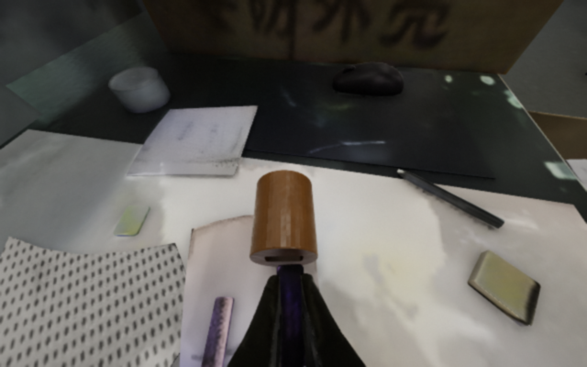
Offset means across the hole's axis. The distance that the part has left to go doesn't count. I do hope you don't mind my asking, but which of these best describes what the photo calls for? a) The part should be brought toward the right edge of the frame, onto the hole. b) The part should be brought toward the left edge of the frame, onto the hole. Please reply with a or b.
b

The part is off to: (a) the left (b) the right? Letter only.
b

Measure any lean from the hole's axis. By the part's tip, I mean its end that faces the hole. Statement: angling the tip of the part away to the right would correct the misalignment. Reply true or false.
true

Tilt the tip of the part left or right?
Right

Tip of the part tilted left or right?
Left

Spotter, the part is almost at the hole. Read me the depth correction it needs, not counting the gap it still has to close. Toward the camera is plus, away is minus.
+3.7 mm

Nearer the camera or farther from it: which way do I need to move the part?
Nearer the camera.

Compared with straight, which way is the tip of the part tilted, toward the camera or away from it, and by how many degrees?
Toward the camera, 16°

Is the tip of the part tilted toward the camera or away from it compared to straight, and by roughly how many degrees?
Toward the camera, 16°

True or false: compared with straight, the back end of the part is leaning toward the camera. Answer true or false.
false
